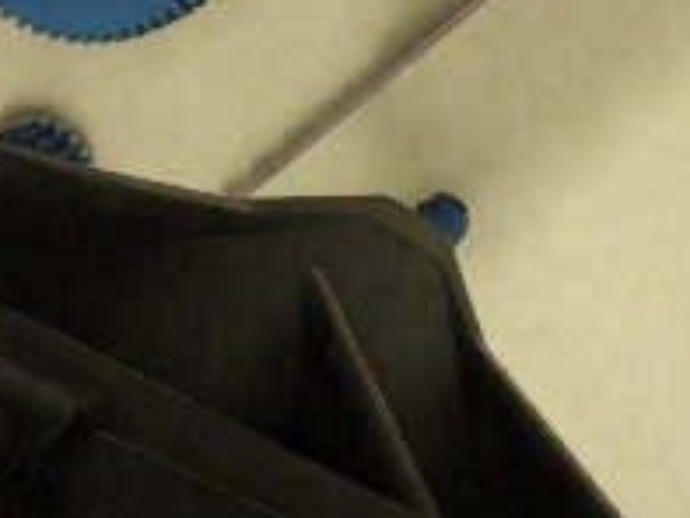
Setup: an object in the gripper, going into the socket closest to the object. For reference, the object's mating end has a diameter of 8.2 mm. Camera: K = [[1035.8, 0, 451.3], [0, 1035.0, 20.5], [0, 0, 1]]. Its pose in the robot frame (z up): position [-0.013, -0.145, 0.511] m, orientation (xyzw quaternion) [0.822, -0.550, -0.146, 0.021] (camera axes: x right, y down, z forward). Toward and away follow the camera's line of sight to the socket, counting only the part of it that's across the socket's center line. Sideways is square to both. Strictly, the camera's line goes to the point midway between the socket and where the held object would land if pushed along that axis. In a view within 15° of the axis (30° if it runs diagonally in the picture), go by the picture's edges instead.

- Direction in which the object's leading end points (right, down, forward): [0.25, -0.26, 0.93]

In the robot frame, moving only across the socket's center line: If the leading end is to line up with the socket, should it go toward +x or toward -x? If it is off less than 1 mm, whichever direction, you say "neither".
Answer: neither
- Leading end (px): [439, 221]
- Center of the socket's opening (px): [441, 219]
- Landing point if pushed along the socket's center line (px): [442, 217]

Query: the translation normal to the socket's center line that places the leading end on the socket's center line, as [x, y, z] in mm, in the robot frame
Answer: [-0.4, 0.0, 0.0]

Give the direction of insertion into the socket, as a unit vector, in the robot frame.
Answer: [0.00, 0.00, -1.00]
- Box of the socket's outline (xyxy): [414, 193, 468, 245]

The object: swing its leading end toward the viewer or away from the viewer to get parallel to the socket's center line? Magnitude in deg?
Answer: Unclear from this view: probably between 24.0 deg toward and 12.0 deg away. A closer look or another angle would help.
